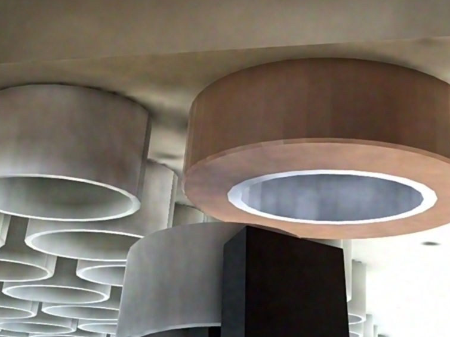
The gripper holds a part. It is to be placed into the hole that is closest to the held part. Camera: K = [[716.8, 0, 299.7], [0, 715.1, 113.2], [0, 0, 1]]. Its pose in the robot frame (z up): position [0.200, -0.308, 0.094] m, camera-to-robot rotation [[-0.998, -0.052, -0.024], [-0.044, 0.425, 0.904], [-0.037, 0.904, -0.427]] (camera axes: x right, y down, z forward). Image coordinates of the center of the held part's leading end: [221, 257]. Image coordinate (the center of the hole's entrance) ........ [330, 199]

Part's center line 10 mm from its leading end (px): [217, 309]
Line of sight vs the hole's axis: 72°
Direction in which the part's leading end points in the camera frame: [-0.01, -0.80, 0.61]
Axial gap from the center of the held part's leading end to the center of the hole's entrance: 12 mm
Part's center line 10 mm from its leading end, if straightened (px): [216, 312]
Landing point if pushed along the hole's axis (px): [226, 193]
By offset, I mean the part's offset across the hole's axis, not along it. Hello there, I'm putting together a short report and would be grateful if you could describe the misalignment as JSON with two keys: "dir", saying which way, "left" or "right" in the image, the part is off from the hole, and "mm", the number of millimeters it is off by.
{"dir": "left", "mm": 20}
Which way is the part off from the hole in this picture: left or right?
left
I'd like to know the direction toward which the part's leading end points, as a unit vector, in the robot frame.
[0.04, 0.21, -0.98]
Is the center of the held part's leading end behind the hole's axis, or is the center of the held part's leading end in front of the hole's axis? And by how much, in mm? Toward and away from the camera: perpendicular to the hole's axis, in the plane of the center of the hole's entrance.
1 mm in front
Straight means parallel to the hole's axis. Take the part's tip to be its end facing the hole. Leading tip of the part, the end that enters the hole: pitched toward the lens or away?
Away
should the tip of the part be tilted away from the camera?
no
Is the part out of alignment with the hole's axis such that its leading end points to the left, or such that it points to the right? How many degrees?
2° left
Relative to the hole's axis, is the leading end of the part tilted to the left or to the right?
Left
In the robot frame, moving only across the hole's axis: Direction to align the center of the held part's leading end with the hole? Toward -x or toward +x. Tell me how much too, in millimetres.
20 mm -x
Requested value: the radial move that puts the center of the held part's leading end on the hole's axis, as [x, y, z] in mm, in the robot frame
[-20.1, 0.9, 0.0]
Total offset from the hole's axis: 20 mm
